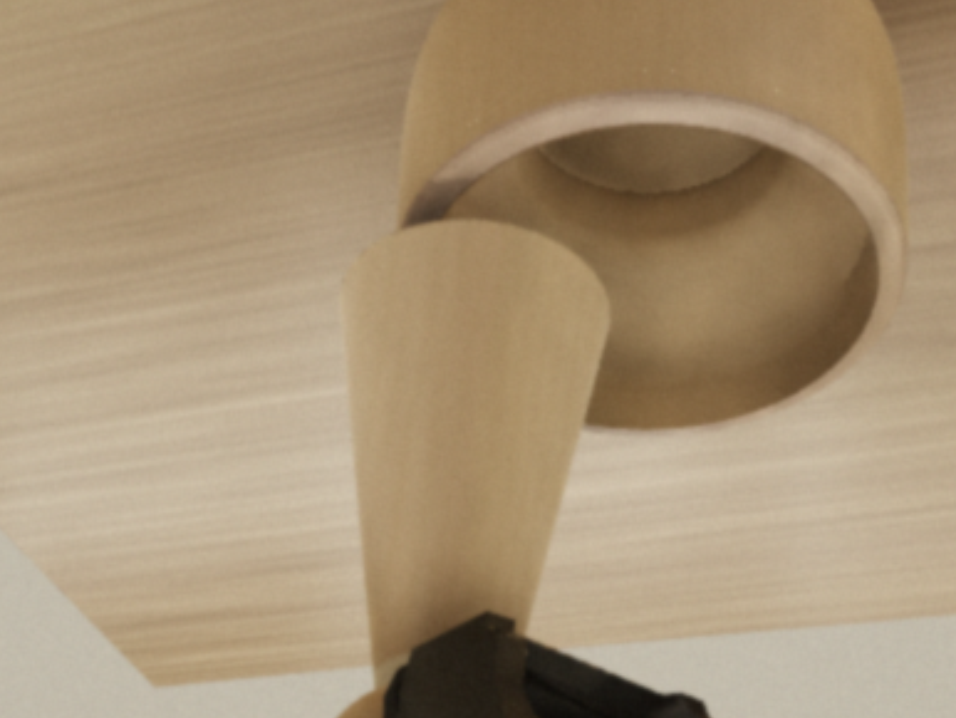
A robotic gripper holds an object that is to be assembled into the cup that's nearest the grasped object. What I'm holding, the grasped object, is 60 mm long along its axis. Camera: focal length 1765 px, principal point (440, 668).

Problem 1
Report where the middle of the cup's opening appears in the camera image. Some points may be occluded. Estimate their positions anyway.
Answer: (646, 290)

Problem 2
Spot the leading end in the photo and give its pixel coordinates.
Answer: (474, 310)

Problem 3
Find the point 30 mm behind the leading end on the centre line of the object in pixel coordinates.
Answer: (450, 590)

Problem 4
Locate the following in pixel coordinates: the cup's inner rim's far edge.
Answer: (631, 425)

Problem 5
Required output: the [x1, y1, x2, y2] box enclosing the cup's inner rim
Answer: [422, 120, 877, 425]

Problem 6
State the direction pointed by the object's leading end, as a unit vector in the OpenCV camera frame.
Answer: [0.08, -0.88, 0.47]

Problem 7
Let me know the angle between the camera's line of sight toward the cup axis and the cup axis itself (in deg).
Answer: 49.4°

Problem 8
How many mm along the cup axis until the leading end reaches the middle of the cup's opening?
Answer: 5 mm

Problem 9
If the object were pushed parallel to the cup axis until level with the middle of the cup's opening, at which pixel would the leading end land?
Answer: (477, 270)

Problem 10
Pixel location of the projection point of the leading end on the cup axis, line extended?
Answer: (645, 330)

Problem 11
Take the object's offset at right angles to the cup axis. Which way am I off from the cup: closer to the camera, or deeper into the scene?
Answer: Closer to the camera.

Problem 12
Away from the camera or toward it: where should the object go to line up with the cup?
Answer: Away from it

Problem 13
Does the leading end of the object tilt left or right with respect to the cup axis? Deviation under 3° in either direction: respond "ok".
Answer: ok
